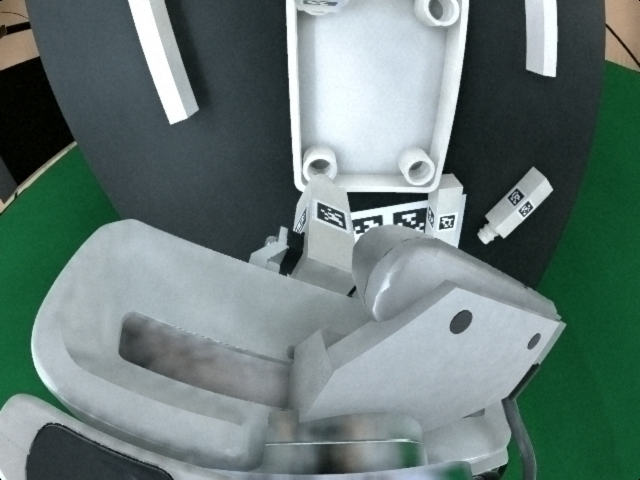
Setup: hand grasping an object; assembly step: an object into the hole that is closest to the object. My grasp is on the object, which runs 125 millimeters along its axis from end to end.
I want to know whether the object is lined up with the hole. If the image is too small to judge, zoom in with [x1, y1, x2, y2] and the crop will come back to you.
[270, 140, 390, 260]
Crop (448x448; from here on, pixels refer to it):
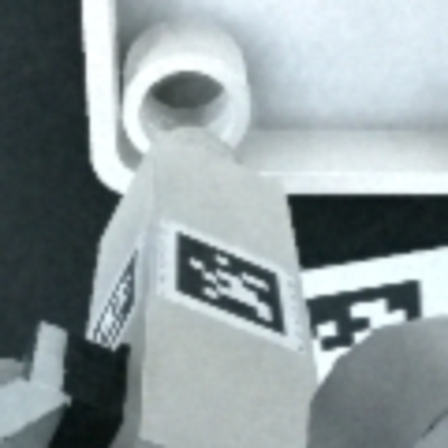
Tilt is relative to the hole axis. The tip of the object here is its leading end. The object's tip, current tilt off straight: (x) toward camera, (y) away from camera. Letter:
y
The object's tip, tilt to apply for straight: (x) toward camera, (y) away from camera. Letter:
x
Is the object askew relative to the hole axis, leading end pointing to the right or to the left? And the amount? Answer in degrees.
1 degree right
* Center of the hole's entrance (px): [186, 114]
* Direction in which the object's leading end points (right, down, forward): [0.00, -0.59, 0.81]
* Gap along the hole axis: 20 mm
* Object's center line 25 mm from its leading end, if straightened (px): [194, 220]
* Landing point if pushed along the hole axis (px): [188, 124]
